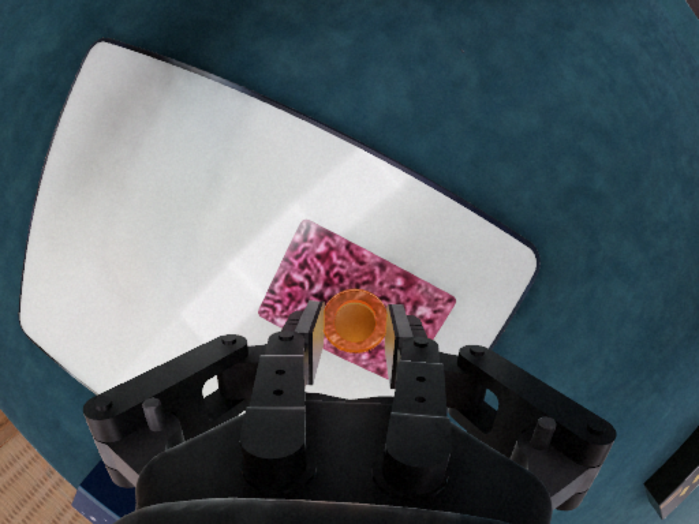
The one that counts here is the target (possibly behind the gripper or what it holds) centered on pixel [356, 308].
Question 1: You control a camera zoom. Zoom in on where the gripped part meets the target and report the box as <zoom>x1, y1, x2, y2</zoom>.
<zoom>200, 100, 550, 450</zoom>
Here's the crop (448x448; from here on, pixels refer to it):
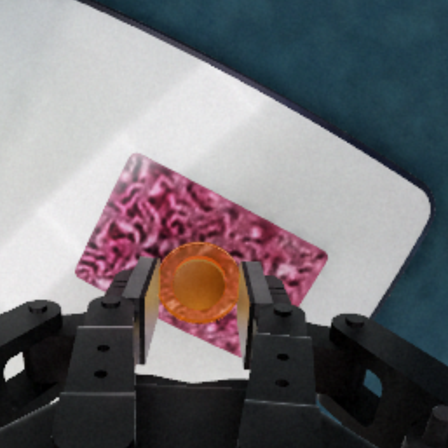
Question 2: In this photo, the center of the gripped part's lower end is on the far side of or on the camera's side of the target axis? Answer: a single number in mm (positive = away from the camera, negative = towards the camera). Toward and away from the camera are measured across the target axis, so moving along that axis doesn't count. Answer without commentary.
0
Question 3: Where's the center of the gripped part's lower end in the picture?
(199, 280)
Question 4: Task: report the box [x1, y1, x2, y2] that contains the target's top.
[71, 149, 331, 366]
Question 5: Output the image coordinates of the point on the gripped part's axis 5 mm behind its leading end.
(198, 285)
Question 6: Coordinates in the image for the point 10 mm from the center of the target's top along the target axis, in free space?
(200, 275)
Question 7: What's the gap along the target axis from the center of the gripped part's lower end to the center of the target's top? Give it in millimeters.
17 mm
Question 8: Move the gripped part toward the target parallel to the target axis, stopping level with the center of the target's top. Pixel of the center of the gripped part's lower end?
(199, 265)
